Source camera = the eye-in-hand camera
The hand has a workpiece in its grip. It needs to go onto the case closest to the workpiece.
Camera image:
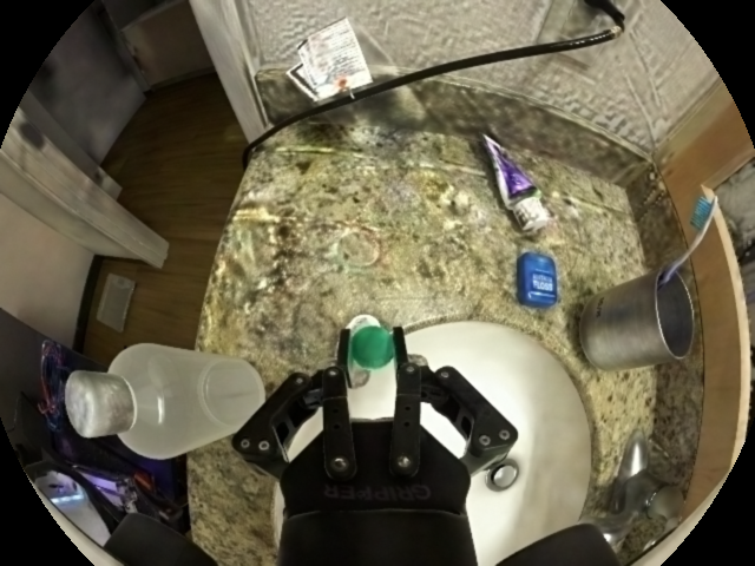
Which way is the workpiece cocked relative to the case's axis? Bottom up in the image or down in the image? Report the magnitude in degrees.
8° down

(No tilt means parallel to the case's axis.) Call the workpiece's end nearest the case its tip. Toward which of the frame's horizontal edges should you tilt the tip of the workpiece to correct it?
Toward the top edge
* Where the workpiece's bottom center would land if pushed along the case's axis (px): (372, 350)

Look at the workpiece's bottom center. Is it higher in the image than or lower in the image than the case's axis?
Lower

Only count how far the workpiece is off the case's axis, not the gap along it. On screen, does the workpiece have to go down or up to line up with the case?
Up

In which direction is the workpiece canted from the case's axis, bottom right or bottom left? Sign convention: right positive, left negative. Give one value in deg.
1
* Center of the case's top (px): (364, 331)
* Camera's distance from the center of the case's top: 22.1 cm
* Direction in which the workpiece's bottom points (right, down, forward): [-0.01, 0.43, 0.90]
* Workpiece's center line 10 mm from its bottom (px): (372, 345)
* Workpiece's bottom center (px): (372, 348)
